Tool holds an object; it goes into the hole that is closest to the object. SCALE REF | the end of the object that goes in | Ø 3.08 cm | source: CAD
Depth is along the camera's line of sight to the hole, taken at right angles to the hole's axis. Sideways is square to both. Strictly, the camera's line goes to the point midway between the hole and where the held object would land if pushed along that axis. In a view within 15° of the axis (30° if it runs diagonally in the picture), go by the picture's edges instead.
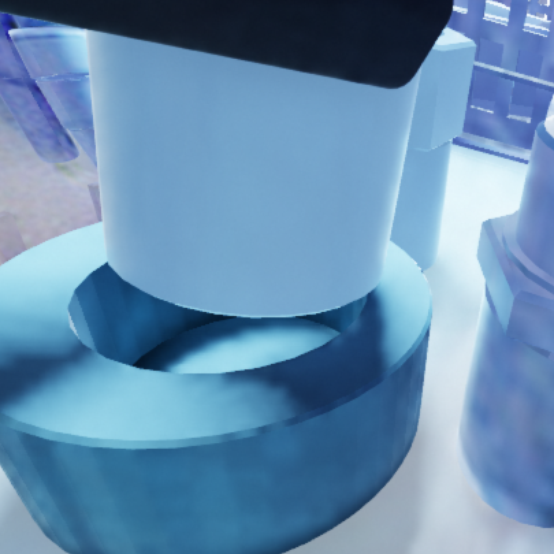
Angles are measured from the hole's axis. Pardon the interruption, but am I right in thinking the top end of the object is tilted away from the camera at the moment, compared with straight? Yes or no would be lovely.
Yes

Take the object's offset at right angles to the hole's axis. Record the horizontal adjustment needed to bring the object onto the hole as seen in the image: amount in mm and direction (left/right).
3 mm left

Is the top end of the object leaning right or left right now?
Right

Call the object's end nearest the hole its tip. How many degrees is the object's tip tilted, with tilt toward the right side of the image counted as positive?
-8°

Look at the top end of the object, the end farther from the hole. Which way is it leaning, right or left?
Right
